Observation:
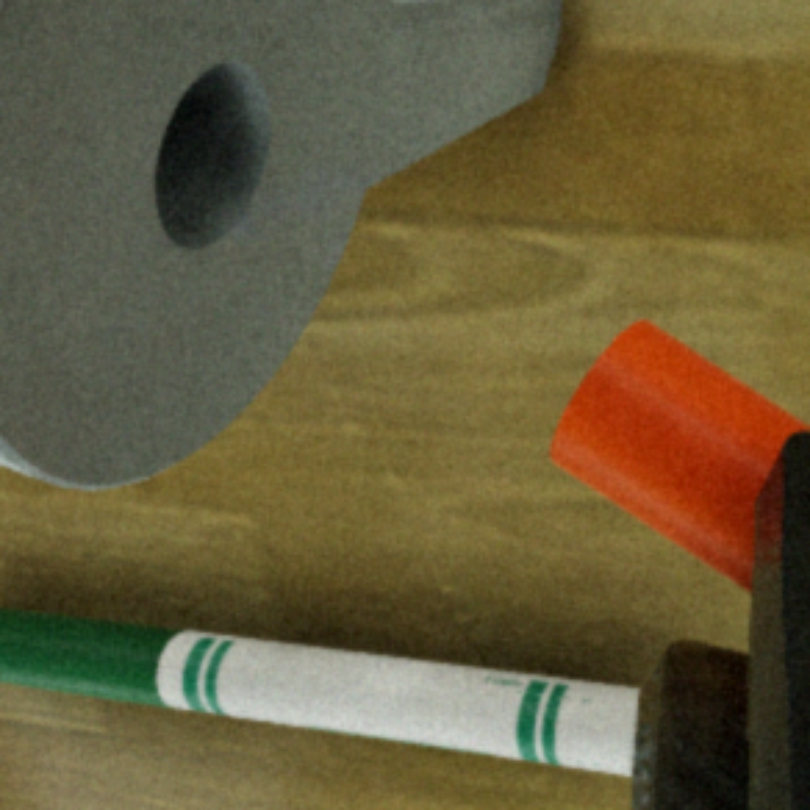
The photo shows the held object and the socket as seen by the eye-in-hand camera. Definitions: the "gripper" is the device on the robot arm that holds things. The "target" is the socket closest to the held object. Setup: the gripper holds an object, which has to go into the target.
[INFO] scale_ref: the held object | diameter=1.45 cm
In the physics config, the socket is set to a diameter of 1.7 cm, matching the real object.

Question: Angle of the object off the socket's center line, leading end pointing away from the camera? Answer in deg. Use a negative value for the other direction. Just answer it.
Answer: 1

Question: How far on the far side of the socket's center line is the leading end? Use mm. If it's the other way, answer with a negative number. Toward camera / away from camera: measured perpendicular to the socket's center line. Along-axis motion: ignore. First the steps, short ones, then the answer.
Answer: Leading end at (599, 390), socket at (215, 157)
Gap along the axis ≈ 40.2 mm
Pushed straight in, it lands at (169, 228)
Its miss has a component of 20.6 px nearer to the camera
Scale that way ≈ 6.32 px/mm
Offset = 20.6 / 6.32 = 3.3 mm
So: -3.3

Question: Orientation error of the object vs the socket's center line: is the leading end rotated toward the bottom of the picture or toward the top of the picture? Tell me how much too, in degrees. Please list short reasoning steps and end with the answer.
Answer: Leading end at (599, 390)
10 mm back along its center line: (696, 454)
If it were straight, that would be at (708, 431)
The difference has a component of 25.7 px toward the bottom of the picture
At about 11.83 px/mm, that's 25.7 / 11.83 = 2.2 mm
Its tail end leans asin(2.2 / 10) = 13° that way, so its leading end points toward the top of the picture
So: 13° up

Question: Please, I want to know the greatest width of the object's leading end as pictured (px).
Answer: 170

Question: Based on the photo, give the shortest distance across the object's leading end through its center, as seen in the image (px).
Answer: 38

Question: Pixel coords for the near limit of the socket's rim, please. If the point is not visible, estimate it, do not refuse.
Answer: (163, 134)

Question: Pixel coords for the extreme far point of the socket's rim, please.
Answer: (261, 177)

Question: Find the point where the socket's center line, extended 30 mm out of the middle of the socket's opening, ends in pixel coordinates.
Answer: (527, 273)
